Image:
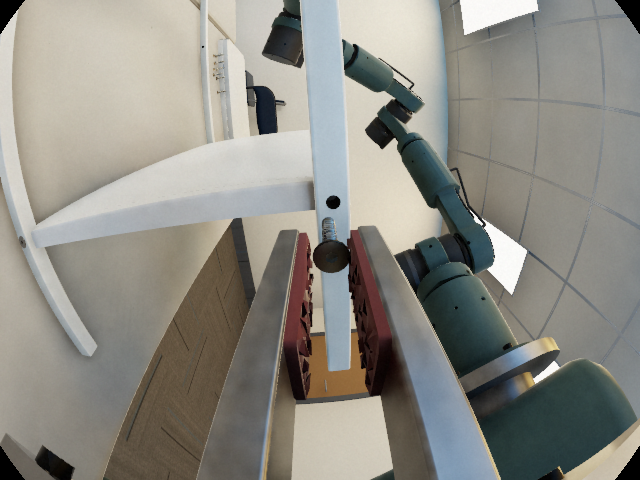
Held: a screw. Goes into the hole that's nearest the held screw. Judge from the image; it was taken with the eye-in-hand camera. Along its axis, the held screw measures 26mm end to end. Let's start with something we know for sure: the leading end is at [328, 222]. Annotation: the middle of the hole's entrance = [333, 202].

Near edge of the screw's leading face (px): [326, 216]
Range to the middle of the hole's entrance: 11.4 cm
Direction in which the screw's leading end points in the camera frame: [-0.01, -0.43, 0.90]
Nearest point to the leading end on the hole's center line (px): [339, 220]
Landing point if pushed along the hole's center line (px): [323, 204]

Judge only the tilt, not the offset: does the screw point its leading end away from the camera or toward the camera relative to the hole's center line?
Away

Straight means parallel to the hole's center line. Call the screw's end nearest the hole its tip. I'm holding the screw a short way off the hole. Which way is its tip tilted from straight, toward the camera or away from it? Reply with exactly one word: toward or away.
away

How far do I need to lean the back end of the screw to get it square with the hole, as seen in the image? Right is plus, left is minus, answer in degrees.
3°

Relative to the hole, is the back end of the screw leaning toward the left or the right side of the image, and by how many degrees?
Toward the left side, 3 degrees
